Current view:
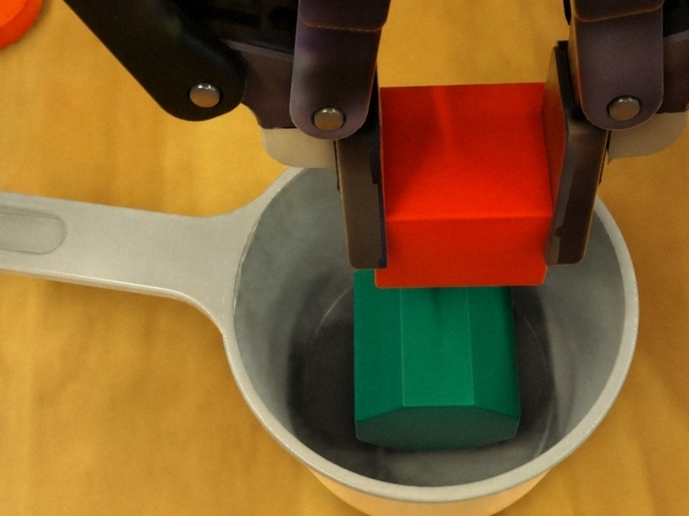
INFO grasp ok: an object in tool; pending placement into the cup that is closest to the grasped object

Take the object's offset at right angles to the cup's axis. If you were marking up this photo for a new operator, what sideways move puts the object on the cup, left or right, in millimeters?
Left, 6.1 mm

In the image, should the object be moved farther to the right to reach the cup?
No

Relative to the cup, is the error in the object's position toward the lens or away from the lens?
Away from the lens

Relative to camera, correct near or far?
Near
